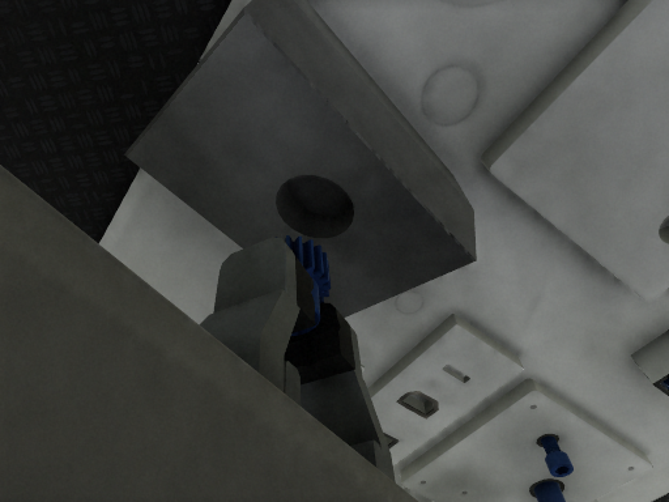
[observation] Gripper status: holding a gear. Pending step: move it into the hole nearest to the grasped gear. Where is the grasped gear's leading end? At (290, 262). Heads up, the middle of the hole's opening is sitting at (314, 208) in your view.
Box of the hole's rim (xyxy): [275, 175, 353, 238]
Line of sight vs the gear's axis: 47°
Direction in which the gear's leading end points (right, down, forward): [-0.08, -0.72, 0.69]
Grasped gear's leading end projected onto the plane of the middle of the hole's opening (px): (305, 221)
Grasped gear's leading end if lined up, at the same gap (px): (299, 250)
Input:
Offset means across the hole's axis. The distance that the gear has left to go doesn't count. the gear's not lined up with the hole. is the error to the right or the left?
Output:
to the left
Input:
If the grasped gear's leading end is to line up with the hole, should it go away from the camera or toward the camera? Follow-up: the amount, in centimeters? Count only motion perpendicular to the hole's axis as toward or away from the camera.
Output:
Toward, 0.65 cm
